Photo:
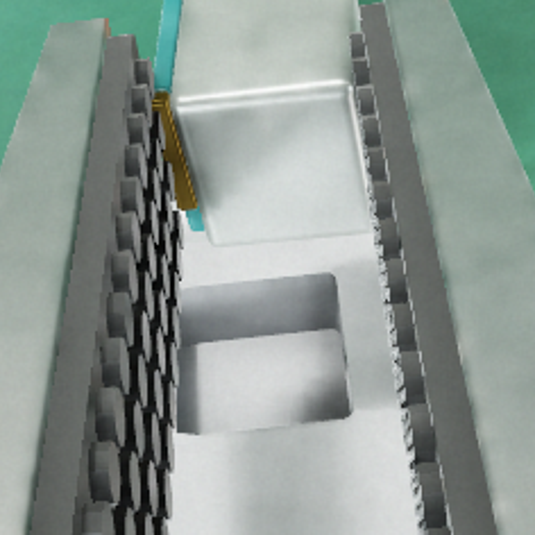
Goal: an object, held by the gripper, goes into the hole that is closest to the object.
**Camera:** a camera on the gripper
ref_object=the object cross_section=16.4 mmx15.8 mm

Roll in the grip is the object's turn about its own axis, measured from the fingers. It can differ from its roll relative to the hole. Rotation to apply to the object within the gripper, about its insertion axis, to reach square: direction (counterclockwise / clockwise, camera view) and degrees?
counterclockwise, 5°

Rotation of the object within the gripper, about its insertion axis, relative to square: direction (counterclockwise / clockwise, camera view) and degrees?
clockwise, 5°

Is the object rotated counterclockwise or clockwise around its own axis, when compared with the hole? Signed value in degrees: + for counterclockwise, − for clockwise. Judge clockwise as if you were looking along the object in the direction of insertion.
-5

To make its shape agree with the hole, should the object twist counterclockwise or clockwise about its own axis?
counterclockwise

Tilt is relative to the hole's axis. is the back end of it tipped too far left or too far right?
left

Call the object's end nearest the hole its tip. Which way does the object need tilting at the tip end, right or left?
Left

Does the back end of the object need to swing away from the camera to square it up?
No

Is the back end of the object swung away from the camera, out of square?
Yes

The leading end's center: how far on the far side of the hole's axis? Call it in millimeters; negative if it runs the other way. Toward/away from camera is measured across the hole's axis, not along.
-4

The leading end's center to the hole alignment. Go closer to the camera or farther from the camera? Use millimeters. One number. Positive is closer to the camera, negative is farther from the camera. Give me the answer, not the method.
-4

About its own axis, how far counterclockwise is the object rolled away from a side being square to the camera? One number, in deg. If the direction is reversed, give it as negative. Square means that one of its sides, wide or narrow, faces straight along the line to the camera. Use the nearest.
-10

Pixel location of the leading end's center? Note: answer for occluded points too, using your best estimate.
(286, 179)

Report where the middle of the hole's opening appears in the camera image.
(254, 350)

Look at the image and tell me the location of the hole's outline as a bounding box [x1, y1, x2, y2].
[163, 271, 354, 438]

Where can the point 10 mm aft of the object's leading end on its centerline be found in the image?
(268, 95)

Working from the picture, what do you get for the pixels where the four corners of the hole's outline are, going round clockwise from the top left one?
(163, 289), (335, 271), (354, 417), (165, 438)

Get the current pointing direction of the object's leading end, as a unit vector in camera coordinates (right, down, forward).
[0.15, 0.78, 0.60]

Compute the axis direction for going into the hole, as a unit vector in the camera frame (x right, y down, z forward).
[0.06, 0.76, 0.65]

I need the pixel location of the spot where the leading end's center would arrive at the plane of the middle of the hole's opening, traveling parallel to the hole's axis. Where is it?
(307, 376)
